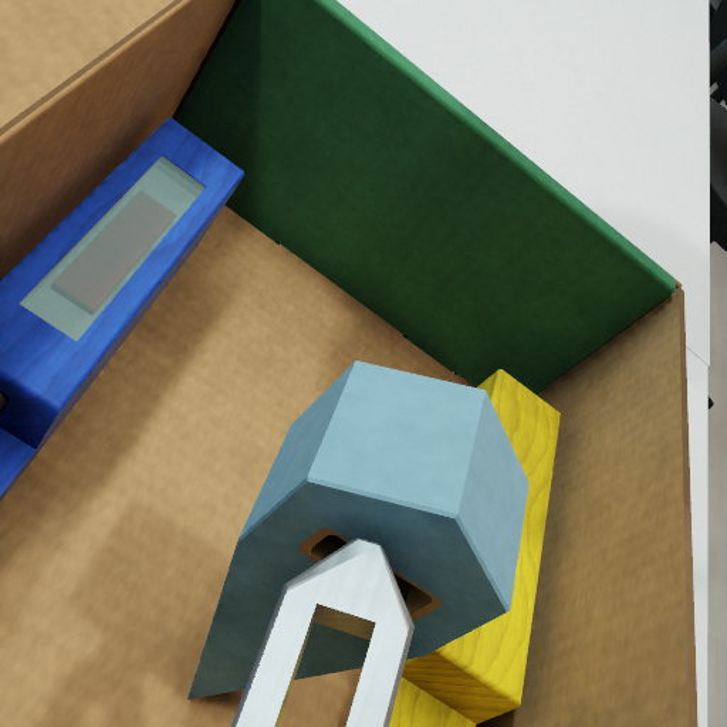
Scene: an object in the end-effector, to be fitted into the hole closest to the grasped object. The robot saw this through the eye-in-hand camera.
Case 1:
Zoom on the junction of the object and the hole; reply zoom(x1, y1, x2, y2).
zoom(170, 377, 520, 727)
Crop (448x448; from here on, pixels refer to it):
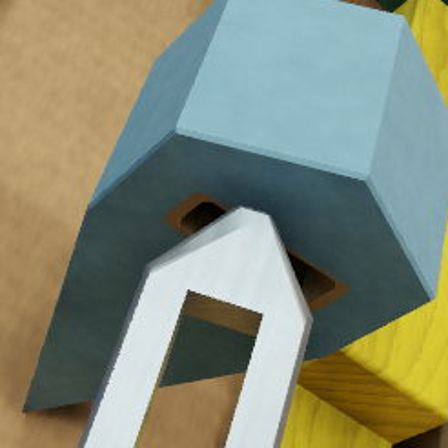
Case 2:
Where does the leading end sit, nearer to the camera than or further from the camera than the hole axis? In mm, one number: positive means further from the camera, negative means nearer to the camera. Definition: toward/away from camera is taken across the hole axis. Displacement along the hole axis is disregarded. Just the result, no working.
-9.1
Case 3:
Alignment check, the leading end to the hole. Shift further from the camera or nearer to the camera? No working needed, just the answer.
further
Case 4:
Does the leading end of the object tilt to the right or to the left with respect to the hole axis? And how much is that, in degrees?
0°
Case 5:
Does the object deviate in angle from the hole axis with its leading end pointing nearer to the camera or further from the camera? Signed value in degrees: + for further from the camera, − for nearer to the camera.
-8
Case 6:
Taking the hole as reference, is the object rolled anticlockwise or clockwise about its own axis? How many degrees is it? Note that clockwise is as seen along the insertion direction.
anticlockwise, 26°
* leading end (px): (252, 219)
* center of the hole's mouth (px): (256, 254)
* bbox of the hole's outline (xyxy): [173, 198, 339, 306]
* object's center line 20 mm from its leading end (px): (203, 375)
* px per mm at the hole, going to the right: 7.8
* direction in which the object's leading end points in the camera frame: [0.28, -0.73, 0.63]
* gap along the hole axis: 1.6 mm
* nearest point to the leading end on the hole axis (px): (253, 264)
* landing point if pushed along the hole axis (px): (255, 209)
